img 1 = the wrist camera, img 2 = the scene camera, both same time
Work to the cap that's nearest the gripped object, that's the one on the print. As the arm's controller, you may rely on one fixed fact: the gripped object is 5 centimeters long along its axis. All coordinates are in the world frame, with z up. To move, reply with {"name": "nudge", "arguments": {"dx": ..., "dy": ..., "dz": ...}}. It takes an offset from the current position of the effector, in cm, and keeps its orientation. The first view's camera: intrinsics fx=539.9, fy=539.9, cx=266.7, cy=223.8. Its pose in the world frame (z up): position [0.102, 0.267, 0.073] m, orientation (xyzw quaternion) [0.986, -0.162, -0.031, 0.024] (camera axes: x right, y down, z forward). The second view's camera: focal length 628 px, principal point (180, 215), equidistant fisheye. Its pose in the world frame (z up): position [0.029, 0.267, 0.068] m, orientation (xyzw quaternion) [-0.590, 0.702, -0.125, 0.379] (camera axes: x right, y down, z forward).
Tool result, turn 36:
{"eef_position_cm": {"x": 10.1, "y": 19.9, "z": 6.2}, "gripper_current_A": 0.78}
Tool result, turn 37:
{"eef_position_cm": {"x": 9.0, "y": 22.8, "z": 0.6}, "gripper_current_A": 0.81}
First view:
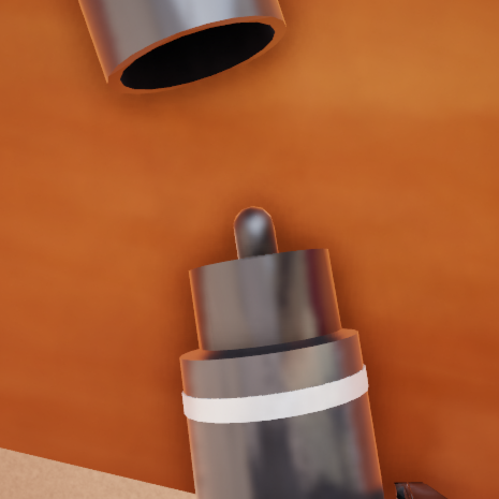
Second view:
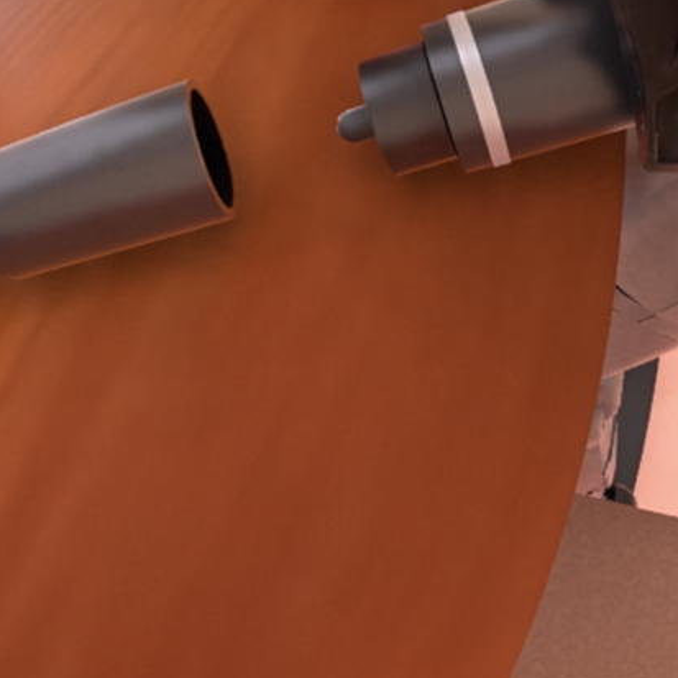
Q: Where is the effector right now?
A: {"x": 9.0, "y": 22.8, "z": 0.6}

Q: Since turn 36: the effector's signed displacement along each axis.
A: {"x": -1.1, "y": 2.9, "z": -5.6}

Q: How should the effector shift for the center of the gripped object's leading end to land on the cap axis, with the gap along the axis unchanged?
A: {"name": "nudge", "arguments": {"dx": 0.0, "dy": 0.0, "dz": 0.4}}
